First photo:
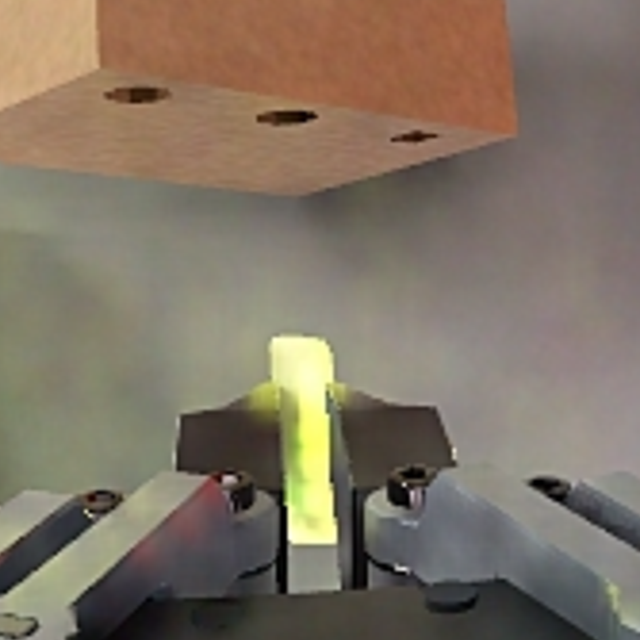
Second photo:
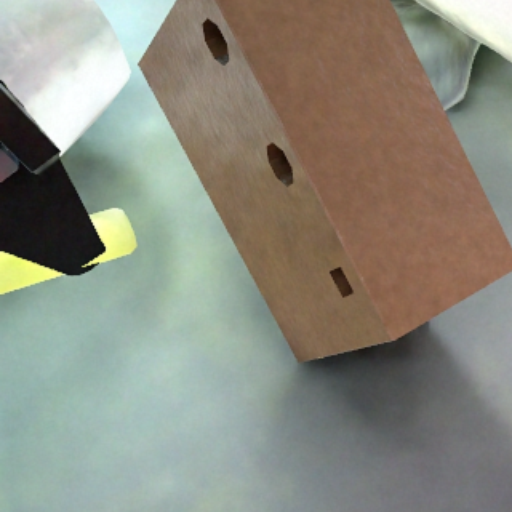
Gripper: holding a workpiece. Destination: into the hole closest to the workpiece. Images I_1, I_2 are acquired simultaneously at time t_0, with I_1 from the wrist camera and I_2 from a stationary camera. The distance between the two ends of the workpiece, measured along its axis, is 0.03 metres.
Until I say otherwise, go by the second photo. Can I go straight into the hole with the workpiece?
No. Swing the workpiece's back end 6 degrees toward the bottom of the picture and 5 degrees further from the camera, pivoting on its leading end. Then push it straight in.
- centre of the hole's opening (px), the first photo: [286, 117]
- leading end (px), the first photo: [298, 336]
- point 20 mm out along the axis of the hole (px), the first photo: [293, 252]
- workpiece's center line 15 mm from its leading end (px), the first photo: [302, 439]
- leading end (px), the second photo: [131, 228]
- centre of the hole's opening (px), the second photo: [279, 164]
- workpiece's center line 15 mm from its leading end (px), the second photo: [48, 252]
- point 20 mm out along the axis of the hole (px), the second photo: [190, 202]
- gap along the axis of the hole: 32.1 mm
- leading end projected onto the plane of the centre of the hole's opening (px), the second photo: [280, 164]
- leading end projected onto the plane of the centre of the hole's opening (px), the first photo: [286, 117]
